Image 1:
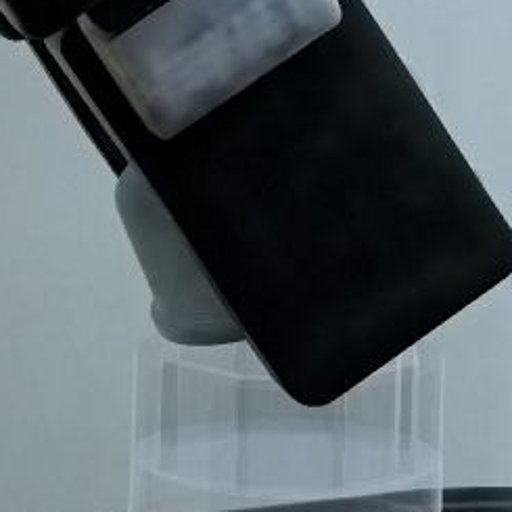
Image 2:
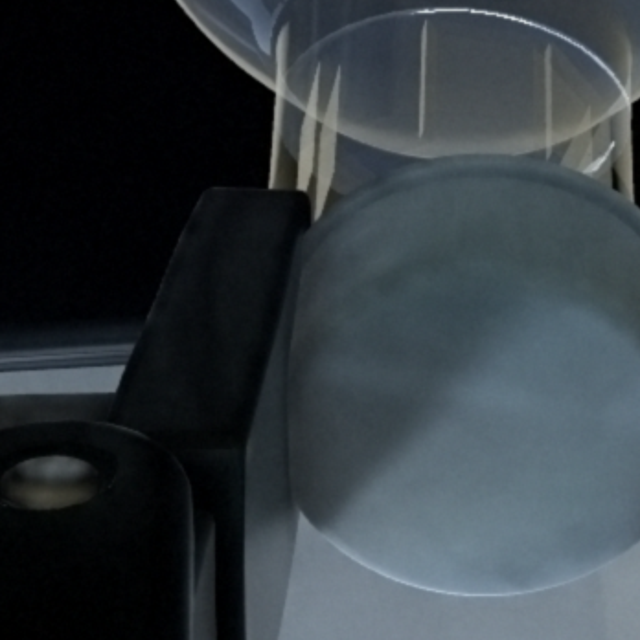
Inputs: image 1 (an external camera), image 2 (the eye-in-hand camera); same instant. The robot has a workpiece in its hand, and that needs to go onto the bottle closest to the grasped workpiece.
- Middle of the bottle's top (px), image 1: (289, 351)
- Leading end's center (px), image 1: (320, 256)
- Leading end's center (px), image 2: (486, 337)
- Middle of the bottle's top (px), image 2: (452, 225)
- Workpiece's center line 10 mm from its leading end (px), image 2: (485, 427)
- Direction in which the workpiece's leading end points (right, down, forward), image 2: [-0.03, -0.59, 0.81]
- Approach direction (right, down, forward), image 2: [-0.02, -0.88, 0.47]
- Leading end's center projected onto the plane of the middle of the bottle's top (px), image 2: (487, 249)
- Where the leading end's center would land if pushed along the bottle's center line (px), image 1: (318, 343)
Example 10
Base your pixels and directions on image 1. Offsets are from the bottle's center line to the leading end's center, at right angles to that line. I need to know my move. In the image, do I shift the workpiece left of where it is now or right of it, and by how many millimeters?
Left of it, 2.3 mm
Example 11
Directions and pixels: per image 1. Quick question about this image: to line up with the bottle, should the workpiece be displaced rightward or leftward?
It should be displaced leftward.
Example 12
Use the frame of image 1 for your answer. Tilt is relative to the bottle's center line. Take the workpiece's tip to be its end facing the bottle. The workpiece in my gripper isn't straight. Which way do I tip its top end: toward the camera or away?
Away from the camera.
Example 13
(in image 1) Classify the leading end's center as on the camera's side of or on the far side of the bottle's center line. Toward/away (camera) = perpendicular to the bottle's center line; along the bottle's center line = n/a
Far side
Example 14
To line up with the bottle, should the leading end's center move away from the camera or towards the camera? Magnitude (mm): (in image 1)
Towards, 3.2 mm
